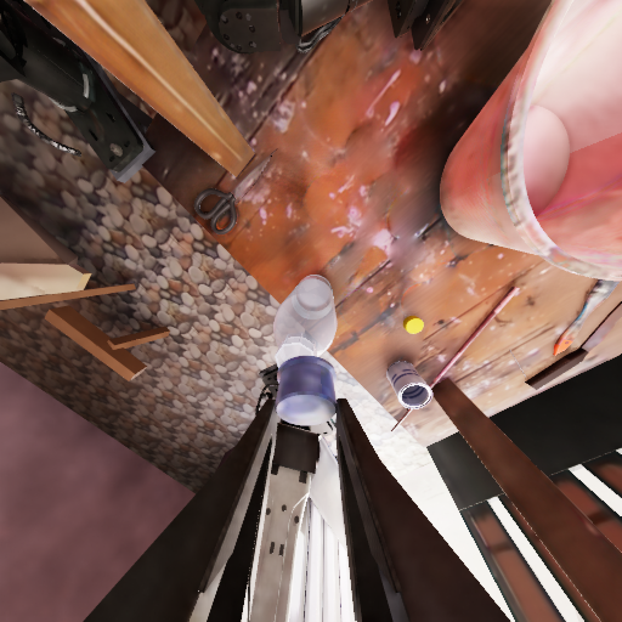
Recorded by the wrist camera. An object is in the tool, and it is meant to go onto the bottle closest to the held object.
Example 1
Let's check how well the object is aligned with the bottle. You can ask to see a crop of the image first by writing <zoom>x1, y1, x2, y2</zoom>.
<zoom>240, 320, 370, 450</zoom>
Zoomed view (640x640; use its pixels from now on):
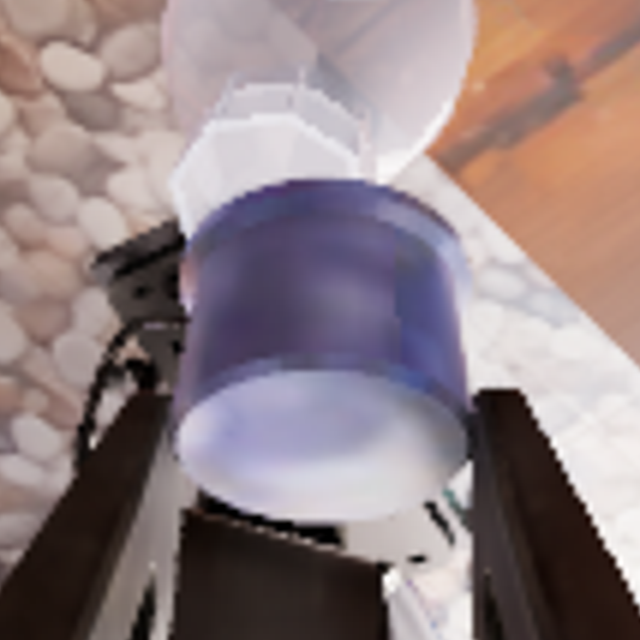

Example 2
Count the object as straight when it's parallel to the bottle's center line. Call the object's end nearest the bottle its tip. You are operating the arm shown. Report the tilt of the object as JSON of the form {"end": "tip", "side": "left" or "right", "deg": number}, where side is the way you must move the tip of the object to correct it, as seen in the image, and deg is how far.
{"end": "tip", "side": "right", "deg": 7}

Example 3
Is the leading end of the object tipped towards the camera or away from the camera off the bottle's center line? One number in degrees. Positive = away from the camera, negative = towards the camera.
-15

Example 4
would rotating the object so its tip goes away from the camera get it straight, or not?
yes

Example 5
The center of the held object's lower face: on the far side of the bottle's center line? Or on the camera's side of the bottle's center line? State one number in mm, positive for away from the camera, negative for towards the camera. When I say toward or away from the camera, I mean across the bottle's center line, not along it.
-3.1

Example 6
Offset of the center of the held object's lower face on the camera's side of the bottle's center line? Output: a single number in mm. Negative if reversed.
3.1
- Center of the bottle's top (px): (270, 202)
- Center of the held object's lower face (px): (326, 276)
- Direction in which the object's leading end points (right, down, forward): [0.00, -0.56, 0.83]
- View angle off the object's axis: 54°
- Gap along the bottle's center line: 16.3 mm
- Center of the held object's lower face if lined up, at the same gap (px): (248, 281)
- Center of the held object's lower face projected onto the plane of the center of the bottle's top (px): (338, 196)
